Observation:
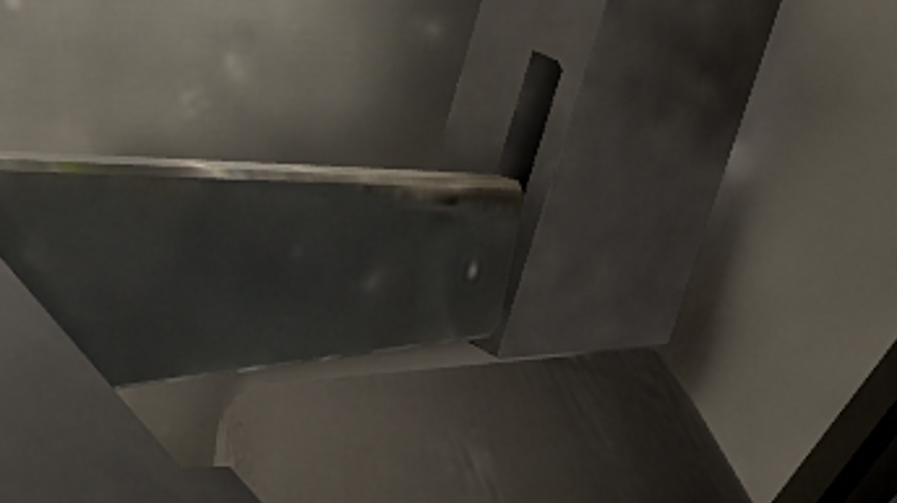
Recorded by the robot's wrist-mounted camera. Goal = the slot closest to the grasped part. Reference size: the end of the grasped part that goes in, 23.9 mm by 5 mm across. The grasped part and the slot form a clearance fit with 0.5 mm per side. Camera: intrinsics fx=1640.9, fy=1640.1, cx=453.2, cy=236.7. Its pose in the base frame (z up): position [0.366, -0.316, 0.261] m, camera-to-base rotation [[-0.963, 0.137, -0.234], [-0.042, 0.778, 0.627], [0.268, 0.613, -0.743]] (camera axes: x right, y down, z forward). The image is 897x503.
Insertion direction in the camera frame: [0.63, 0.00, 0.77]

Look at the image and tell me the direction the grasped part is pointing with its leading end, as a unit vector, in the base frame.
[-0.77, 0.45, -0.45]
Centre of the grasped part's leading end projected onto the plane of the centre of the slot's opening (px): (511, 254)

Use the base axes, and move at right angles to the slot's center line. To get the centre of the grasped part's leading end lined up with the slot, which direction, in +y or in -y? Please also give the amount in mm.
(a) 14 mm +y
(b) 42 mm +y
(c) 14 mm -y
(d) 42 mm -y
c

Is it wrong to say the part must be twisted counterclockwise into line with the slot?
Yes

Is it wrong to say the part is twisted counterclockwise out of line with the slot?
No
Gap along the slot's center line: 2 mm

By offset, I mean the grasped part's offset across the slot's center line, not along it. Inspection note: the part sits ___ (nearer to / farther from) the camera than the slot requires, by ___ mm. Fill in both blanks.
Farther from, 1 mm

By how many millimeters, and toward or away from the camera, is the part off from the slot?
1 mm away from the camera.
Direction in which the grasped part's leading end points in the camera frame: [0.61, -0.03, 0.80]

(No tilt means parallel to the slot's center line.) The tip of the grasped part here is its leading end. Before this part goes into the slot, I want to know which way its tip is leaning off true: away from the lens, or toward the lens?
Away from the lens

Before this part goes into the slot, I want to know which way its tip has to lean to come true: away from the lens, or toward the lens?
Toward the lens
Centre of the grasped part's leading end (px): (502, 255)

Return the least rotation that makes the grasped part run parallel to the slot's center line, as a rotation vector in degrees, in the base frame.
[1, 2, 0]
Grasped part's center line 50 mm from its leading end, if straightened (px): (250, 257)

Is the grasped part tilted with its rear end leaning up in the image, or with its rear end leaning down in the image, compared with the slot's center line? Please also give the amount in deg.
Down, 1.6°
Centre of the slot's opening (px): (523, 138)
